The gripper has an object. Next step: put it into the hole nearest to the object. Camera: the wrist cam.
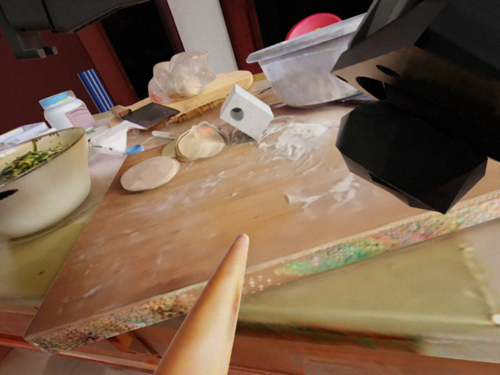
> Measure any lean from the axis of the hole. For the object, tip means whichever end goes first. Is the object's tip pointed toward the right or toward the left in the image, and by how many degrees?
Toward the right, 17.1°
